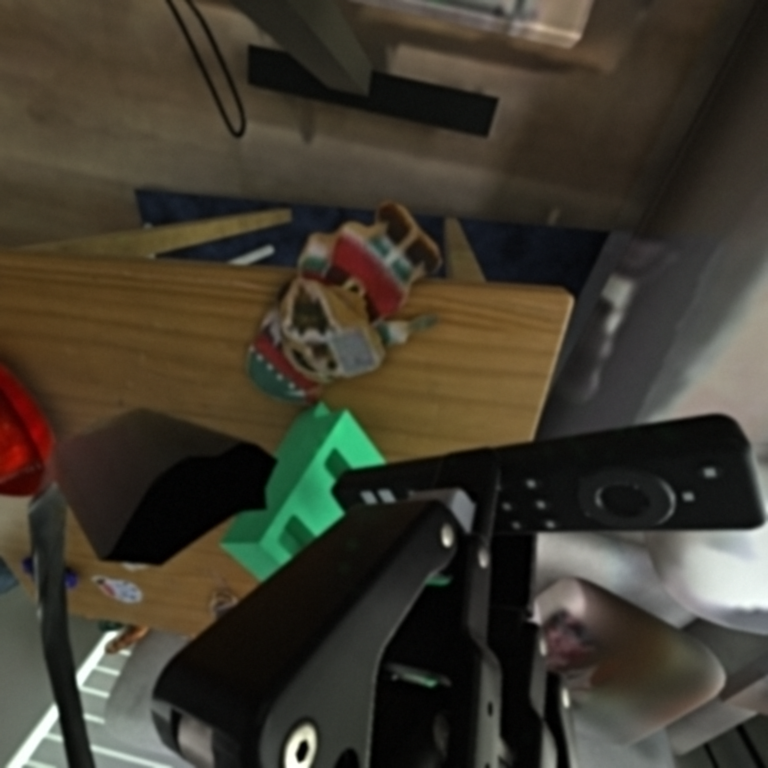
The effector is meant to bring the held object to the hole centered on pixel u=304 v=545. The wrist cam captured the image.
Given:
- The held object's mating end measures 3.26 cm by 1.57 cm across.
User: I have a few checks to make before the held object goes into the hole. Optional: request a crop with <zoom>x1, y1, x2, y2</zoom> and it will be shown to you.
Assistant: <zoom>180, 280, 600, 700</zoom>
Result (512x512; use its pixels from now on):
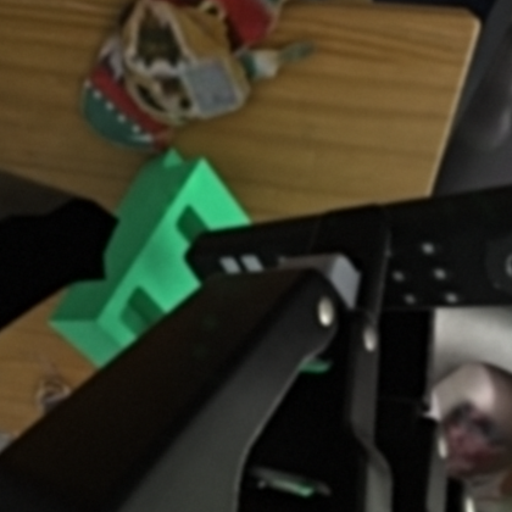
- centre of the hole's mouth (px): [151, 324]
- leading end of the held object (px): [205, 271]
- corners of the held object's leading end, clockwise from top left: [196, 232], [230, 283], [215, 311], [178, 257]
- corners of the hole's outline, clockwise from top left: [137, 282], [182, 329], [165, 365], [116, 317]
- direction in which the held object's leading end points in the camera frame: [-0.78, 0.25, 0.57]
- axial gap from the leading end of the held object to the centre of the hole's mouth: 26.6 mm
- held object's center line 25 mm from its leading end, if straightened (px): [253, 266]
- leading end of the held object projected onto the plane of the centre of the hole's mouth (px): [162, 275]
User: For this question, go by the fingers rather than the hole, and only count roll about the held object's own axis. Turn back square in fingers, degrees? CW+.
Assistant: -6°
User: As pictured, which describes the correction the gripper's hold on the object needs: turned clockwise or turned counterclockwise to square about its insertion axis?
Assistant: It needs to be turned counterclockwise.
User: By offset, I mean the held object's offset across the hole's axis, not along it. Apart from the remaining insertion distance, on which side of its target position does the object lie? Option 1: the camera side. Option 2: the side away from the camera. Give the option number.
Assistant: 2
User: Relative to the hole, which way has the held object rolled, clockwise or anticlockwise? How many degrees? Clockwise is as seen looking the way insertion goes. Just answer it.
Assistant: 7 degrees clockwise
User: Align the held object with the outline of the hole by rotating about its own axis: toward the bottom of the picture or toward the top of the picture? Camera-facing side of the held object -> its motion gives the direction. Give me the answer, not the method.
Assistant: down
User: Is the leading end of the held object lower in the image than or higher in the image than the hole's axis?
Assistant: higher
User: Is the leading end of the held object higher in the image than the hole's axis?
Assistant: yes
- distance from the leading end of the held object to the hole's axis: 20.6 mm
